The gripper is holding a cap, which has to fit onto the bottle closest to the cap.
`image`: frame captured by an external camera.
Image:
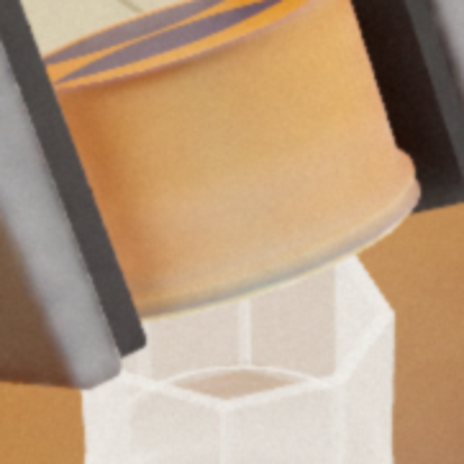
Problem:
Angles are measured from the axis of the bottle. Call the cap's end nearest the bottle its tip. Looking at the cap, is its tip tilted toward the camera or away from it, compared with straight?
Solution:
toward
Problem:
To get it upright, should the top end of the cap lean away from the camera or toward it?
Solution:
toward
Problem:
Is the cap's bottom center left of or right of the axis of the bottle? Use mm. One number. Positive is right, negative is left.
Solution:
0.4
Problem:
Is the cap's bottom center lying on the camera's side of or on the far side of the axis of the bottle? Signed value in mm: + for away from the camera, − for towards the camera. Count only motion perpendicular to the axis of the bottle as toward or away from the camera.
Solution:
-0.4
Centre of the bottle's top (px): (233, 309)
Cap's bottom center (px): (235, 250)
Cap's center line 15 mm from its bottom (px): (183, 87)
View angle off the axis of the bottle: 53.8 degrees
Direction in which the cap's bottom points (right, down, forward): [0.29, 0.89, 0.36]
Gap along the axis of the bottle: 6.7 mm
